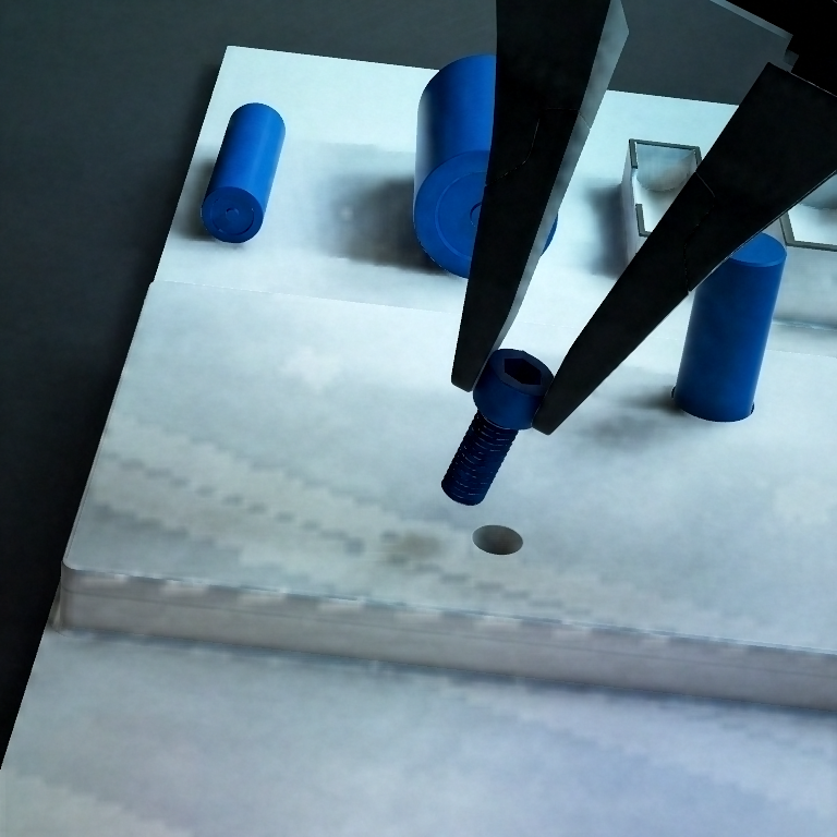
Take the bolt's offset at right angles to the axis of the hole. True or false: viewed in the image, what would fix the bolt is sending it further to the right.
True

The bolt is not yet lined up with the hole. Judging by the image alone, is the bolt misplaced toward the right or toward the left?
Toward the left

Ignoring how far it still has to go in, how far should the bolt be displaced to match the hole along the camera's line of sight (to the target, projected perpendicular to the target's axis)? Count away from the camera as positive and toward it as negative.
-1.7 mm

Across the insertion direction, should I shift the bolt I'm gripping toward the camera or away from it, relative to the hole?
I should shift it toward the camera.

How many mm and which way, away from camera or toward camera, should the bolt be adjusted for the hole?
1.7 mm toward the camera.

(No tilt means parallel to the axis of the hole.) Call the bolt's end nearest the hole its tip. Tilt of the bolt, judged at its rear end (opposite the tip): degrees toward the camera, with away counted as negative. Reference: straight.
4°

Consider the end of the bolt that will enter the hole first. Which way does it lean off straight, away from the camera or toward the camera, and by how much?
Away from the camera, 4°

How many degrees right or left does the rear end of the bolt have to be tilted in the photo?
15° left.
